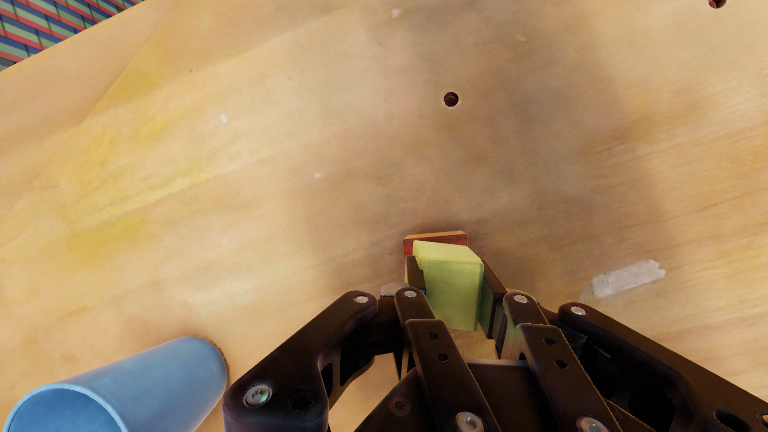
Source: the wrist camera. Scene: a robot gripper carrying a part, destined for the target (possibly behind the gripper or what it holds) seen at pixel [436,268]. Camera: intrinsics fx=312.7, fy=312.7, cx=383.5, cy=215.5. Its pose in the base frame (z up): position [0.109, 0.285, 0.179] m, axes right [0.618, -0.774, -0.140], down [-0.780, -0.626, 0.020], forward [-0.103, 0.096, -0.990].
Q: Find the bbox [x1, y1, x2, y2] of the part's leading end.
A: [410, 239, 468, 301]
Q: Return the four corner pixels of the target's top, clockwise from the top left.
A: [401, 239], [467, 233], [473, 299], [407, 302]
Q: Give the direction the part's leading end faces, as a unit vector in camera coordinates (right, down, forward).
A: [0.11, -0.21, 0.97]
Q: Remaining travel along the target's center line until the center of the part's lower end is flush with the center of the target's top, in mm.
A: Hard to tell from nearly end-on: probably 0 to 10 mm. A side view would help.
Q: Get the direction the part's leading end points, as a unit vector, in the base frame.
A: [0.14, 0.14, -0.98]
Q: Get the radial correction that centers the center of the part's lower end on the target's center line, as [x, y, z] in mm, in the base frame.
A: [-0.3, 0.5, 0.0]
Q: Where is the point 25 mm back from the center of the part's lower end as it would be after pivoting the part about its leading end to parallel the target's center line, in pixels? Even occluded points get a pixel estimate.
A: [440, 281]
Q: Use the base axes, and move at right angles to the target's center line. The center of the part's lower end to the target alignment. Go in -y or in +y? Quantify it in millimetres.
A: +y, 0.5 mm
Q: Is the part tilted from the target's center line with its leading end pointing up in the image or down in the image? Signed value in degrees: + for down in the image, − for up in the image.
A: -11
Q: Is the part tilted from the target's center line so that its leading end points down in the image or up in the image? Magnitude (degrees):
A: Up, 11 degrees
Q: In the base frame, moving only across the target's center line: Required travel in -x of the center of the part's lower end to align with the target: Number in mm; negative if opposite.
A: 0.3
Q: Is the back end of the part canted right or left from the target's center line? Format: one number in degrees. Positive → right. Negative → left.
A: 2
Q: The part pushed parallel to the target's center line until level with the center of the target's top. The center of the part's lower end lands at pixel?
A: [437, 268]
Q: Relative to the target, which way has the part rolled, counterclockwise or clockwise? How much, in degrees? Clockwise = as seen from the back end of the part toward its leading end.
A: Clockwise, 9 degrees
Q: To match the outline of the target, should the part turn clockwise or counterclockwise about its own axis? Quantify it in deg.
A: Counterclockwise, 9 degrees
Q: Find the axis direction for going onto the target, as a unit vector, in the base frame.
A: [0.00, 0.00, -1.00]
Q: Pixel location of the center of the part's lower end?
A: [438, 271]
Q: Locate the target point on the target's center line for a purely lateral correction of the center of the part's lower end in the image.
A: [437, 270]
